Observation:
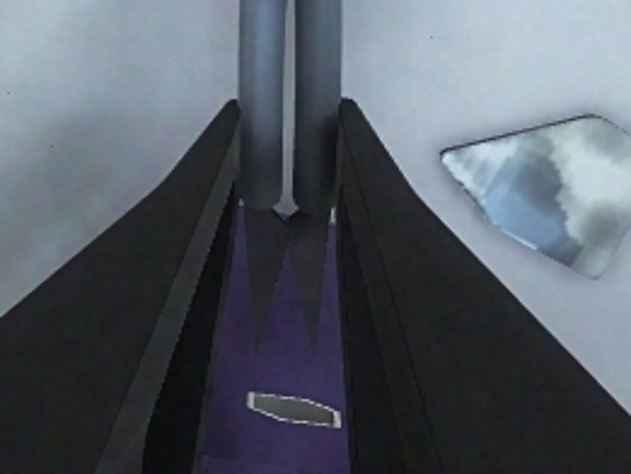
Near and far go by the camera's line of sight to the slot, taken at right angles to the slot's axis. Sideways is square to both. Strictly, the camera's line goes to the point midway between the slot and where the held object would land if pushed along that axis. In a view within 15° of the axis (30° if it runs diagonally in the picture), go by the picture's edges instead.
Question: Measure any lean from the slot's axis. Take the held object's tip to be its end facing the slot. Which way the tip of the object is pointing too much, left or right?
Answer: It points too much to the right.
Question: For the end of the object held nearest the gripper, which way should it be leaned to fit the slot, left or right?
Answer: right
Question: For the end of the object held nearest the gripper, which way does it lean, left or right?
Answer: left
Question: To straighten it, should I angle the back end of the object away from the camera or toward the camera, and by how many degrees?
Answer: Away from the camera, 6 degrees
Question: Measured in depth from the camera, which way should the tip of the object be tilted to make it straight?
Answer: Toward the camera
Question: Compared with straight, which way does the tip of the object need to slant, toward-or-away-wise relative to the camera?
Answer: Toward the camera
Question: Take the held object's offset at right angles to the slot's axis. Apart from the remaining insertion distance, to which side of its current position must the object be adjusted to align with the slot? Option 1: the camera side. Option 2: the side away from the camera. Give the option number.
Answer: 1
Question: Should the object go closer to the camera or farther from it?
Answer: Closer
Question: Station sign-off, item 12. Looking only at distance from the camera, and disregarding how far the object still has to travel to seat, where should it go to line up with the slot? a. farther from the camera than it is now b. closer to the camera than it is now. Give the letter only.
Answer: b
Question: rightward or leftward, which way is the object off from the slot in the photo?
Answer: leftward
